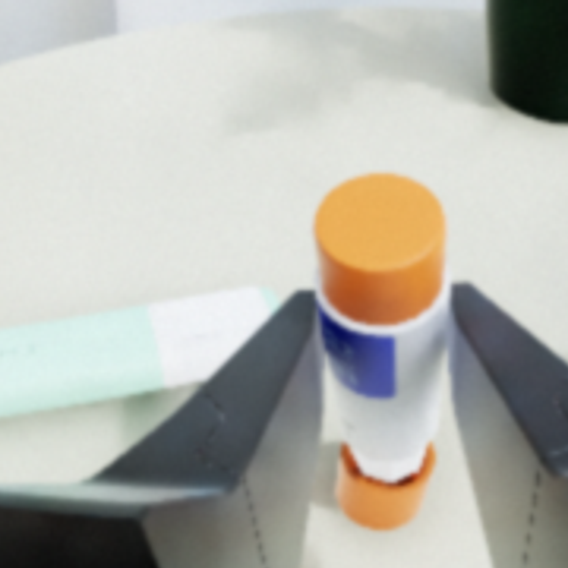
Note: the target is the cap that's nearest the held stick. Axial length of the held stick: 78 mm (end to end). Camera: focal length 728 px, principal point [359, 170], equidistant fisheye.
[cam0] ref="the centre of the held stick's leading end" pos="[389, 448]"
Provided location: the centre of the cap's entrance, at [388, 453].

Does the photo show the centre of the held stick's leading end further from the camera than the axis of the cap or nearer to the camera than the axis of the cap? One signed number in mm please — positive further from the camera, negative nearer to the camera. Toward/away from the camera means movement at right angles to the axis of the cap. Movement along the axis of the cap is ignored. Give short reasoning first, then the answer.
Lower end at [389, 448], cap at [388, 453]
Gap along the axis ≈ 2.5 mm
Pushed straight in, it lands at [388, 454]
Its miss has a component of 0.8 px nearer to the camera
Scale that way ≈ 3.58 px/mm
Offset = 0.8 / 3.58 = 0.2 mm
So: -0.2
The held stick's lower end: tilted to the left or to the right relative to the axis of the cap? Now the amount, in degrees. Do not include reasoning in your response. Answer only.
5° right
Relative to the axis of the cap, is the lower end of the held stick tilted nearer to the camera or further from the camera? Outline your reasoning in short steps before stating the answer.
If it were straight, the held stick would be seen about 35° from end-on
It's seen about 23° from end-on
Its upper end leans 35 - 23 = 12° nearer to the camera, so its lower end points further from the camera
So: further
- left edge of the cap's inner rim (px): [348, 445]
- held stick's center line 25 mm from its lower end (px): [387, 397]
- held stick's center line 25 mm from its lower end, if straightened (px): [404, 377]
